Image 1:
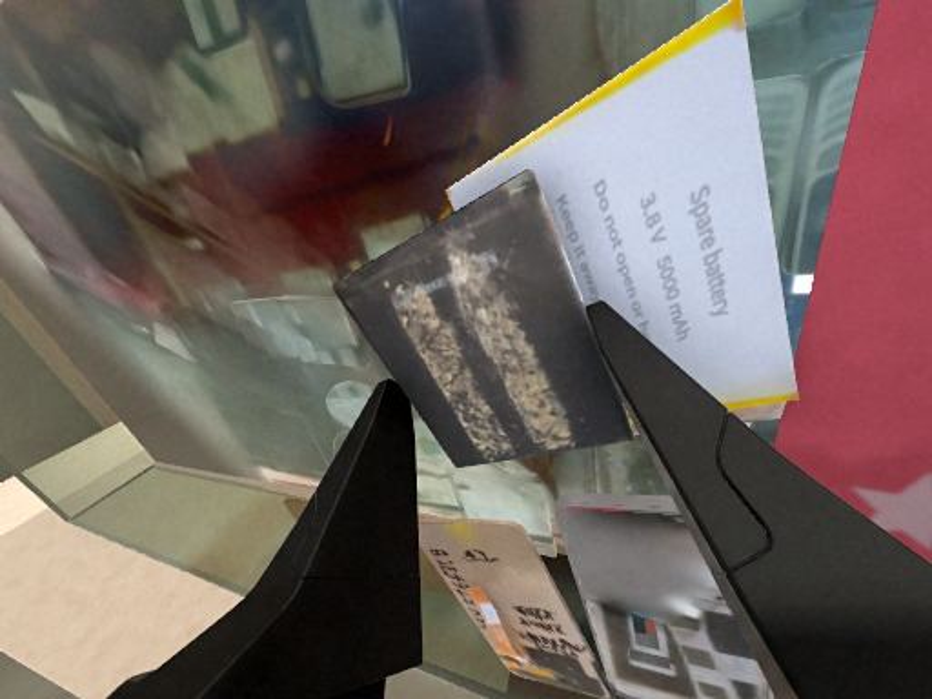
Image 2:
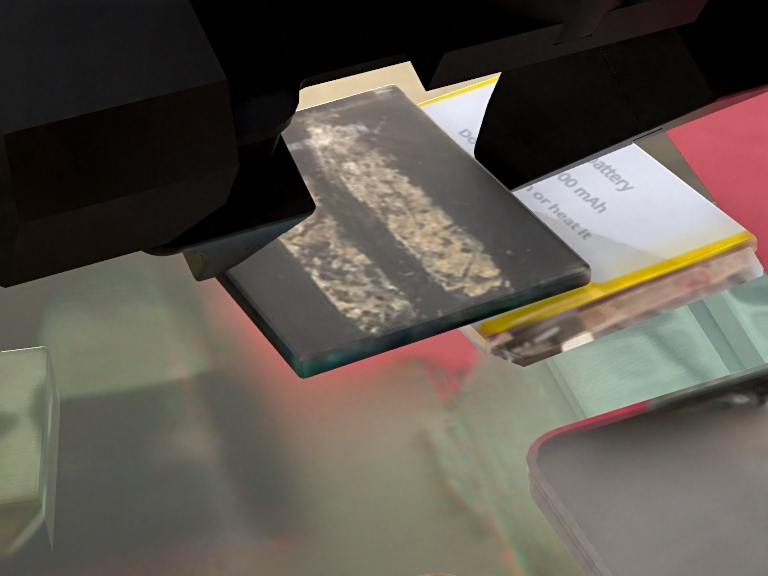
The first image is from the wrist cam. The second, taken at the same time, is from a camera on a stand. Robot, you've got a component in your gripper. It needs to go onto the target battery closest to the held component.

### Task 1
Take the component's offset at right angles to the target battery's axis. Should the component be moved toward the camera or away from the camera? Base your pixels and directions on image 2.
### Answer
away from the camera
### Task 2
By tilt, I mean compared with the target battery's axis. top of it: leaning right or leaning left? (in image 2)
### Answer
right
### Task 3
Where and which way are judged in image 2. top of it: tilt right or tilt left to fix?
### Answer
left
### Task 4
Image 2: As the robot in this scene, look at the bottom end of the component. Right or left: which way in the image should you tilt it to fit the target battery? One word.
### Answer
right
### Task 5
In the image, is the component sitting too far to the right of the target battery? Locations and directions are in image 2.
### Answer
No
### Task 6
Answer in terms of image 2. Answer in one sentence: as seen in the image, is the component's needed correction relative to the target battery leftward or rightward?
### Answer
Its needed correction is rightward.
